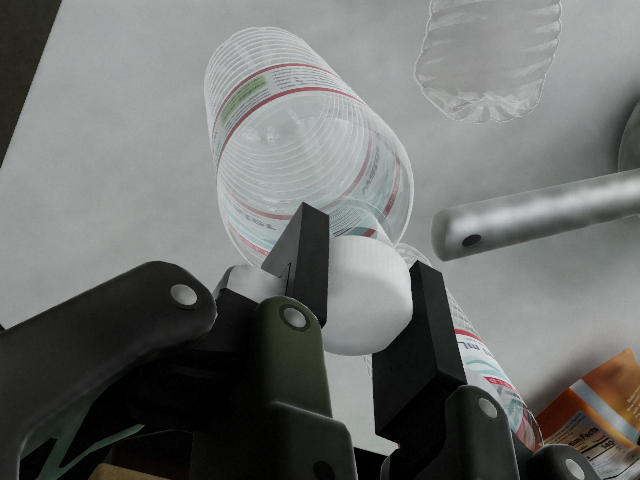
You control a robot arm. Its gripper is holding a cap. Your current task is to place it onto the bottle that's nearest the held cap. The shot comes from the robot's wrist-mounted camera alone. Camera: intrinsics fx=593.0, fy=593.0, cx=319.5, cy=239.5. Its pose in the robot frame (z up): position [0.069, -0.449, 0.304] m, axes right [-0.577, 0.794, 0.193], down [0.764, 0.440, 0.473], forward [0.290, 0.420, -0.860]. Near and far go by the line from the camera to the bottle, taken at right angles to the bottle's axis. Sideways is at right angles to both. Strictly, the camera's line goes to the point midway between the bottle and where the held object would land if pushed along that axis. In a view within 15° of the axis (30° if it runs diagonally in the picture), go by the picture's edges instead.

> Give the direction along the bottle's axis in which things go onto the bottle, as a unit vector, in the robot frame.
[0.00, 0.00, -1.00]

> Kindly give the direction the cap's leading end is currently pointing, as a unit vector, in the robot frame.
[-0.24, 0.12, -0.96]

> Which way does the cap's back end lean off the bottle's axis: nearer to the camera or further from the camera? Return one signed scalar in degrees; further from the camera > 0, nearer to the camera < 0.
1

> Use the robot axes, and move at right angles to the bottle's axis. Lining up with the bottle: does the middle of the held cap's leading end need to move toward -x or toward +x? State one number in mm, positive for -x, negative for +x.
-0.7

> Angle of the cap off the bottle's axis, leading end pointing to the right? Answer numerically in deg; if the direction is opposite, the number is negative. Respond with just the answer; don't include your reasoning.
15

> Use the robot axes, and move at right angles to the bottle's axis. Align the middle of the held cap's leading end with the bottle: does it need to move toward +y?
Yes

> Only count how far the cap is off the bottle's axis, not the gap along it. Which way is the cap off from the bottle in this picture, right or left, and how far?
Left, 1.7 mm

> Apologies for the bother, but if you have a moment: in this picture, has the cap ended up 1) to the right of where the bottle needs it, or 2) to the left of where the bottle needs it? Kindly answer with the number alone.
2

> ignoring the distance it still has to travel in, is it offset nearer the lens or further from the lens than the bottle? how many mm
nearer the lens, 4.0 mm
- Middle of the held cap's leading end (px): (351, 283)
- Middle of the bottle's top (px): (342, 247)
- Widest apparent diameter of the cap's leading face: 117 px
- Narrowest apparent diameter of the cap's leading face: 90 px
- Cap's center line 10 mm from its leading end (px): (351, 312)
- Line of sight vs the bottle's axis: 32 degrees

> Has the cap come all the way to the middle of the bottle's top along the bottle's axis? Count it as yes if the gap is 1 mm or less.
No
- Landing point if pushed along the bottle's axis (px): (331, 238)
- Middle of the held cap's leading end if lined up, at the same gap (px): (363, 292)
